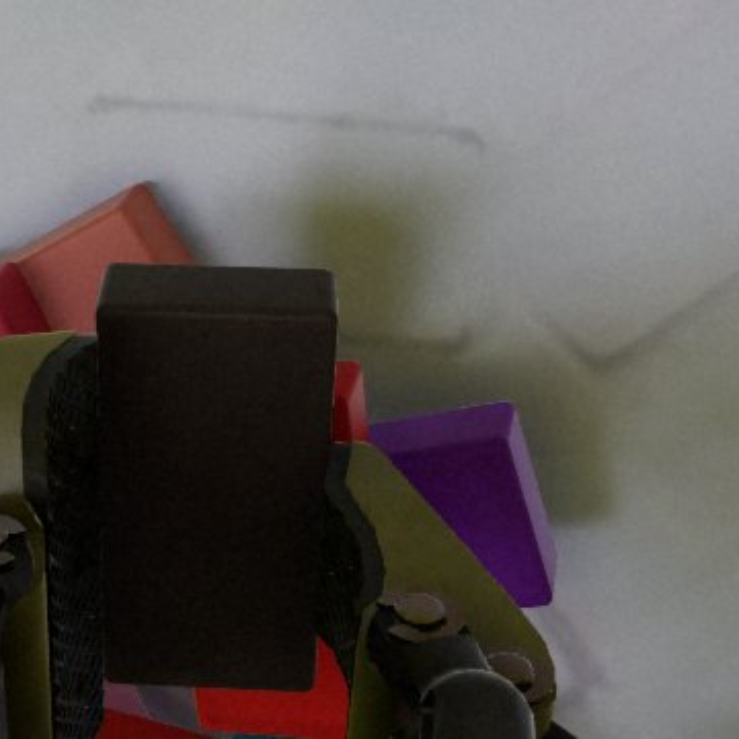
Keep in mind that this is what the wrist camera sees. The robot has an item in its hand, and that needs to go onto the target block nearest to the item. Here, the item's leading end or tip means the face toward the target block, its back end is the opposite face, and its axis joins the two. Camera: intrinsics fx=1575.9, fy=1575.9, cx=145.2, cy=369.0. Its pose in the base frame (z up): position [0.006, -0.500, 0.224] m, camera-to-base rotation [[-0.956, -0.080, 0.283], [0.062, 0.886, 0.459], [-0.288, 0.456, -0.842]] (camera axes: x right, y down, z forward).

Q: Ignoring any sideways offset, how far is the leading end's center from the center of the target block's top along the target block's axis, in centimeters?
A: 0.8 cm
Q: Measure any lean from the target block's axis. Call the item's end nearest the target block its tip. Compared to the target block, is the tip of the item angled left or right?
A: Left.
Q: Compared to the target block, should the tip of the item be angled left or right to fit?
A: Right.
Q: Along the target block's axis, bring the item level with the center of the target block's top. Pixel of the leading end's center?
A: (228, 432)
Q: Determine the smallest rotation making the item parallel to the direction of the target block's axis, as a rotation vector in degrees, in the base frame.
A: [2, 12, 0]
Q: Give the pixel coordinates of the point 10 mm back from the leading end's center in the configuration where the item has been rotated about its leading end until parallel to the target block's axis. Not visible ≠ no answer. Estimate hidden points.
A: (196, 498)
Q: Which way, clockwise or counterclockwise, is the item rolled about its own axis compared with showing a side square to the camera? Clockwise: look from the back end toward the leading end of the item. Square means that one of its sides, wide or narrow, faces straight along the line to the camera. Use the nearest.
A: counterclockwise
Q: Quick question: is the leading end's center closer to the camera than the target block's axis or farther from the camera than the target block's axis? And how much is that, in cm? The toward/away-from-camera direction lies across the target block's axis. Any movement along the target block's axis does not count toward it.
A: closer, 2.1 cm
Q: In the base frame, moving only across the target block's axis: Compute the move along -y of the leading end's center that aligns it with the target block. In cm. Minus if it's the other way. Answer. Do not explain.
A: -2.4
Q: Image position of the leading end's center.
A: (215, 460)
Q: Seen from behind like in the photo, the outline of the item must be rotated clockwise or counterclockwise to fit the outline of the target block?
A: counterclockwise
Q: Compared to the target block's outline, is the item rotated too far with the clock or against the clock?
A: with
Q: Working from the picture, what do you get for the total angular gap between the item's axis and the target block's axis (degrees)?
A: 12.7°
